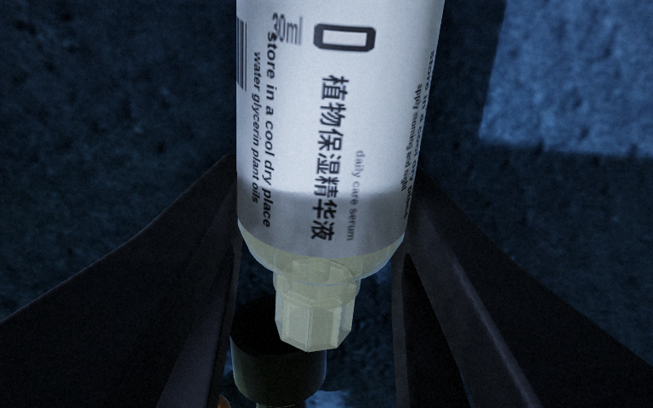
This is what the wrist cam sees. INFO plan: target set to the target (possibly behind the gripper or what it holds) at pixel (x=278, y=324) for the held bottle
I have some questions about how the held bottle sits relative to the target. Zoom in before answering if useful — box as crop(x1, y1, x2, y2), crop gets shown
crop(110, 50, 460, 400)
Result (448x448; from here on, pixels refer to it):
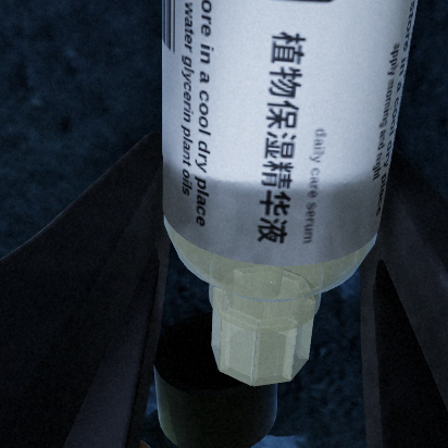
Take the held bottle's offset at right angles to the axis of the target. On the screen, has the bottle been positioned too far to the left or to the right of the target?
It has been positioned too far to the right.
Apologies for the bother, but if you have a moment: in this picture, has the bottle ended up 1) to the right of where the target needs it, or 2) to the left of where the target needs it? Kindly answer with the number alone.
1
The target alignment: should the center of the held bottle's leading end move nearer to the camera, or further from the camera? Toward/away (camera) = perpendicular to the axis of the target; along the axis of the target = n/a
Further
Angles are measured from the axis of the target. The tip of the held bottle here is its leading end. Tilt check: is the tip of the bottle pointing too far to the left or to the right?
left
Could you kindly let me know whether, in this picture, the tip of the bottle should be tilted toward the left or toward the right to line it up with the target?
The tip should be tilted toward the right.
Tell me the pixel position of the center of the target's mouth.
(215, 351)
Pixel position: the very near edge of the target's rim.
(215, 389)
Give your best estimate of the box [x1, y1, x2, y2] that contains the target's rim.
[161, 317, 268, 389]
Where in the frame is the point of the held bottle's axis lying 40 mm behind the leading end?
(281, 86)
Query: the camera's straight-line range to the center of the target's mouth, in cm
10.8 cm
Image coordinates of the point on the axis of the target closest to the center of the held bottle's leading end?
(215, 343)
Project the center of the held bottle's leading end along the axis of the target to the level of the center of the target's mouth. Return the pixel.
(259, 359)
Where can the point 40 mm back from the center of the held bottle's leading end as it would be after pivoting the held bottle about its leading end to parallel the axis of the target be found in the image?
(259, 86)
